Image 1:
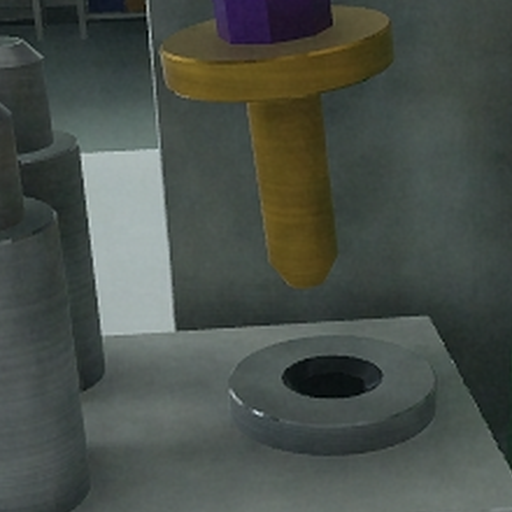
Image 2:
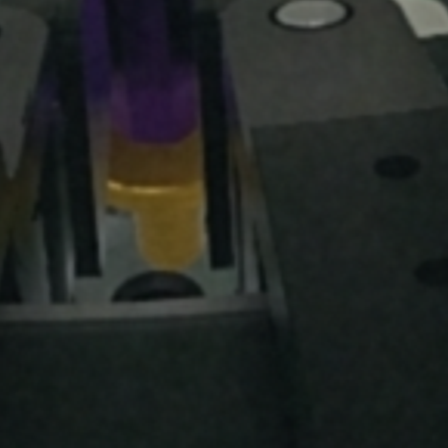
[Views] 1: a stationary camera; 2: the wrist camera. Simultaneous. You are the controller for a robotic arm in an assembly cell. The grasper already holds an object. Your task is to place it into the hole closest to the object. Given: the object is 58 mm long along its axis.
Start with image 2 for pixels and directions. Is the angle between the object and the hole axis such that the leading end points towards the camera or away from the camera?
Away
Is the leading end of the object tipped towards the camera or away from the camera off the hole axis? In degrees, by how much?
Away, 6.0°
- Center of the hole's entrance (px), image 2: x=157, y=305
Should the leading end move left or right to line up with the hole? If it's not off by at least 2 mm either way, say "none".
Left
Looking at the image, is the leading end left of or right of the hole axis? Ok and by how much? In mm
Right, 3 mm
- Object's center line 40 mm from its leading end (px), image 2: x=151, y=26
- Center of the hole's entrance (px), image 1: x=332, y=376
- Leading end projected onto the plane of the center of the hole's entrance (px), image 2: x=180, y=329
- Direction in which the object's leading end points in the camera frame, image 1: [0.10, 0.86, 0.50]
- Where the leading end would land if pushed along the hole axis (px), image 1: x=309, y=393
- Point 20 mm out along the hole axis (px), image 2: x=145, y=201
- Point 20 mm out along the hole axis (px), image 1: x=329, y=221
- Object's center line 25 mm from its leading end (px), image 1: x=279, y=60
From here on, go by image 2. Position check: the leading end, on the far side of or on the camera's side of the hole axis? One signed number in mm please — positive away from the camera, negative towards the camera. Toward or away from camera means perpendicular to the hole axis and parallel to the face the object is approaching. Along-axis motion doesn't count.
-5
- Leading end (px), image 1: x=306, y=279
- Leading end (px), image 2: x=173, y=256
